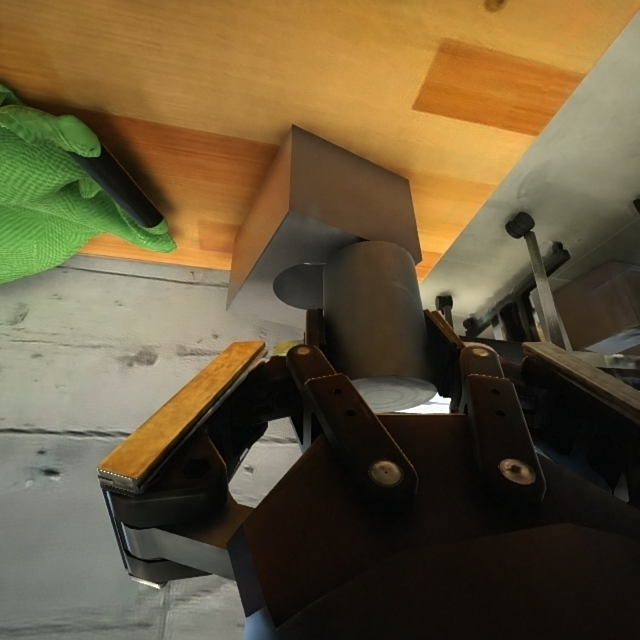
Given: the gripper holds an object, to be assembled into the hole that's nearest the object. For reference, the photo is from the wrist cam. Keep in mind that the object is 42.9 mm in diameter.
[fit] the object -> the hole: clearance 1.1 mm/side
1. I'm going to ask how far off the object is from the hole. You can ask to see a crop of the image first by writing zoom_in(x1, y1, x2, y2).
zoom_in(240, 100, 590, 450)
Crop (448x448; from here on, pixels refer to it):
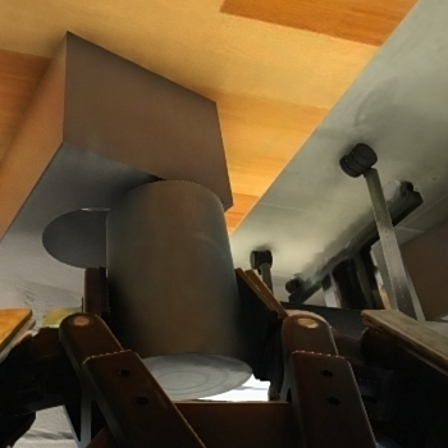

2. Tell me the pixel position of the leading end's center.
[164, 219]

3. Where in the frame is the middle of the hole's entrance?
[97, 241]

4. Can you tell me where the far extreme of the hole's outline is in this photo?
[101, 269]

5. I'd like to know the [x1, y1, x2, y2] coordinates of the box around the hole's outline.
[42, 207, 153, 269]

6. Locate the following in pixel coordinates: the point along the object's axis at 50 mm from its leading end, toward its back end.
[176, 346]

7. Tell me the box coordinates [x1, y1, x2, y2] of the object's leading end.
[106, 179, 223, 252]

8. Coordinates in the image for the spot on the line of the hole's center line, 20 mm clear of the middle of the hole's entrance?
[97, 285]

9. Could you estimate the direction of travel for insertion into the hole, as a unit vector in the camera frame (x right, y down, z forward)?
[-0.01, -0.88, 0.48]

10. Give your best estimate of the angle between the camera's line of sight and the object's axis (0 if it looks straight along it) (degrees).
52°

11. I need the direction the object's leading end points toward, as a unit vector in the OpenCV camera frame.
[-0.01, -0.86, 0.51]

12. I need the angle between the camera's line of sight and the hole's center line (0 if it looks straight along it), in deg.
57°

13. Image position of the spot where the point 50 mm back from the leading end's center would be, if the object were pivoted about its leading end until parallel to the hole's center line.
[175, 348]

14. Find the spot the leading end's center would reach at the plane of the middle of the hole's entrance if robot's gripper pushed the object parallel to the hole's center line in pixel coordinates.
[163, 212]

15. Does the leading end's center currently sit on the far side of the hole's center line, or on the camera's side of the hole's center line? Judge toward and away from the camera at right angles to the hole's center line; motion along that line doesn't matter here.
Camera's side

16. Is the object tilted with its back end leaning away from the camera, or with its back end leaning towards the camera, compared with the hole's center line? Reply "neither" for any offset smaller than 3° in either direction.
neither

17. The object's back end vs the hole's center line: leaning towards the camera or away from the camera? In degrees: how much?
Towards, 2°

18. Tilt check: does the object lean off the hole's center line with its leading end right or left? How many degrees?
0°

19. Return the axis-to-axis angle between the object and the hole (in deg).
2°
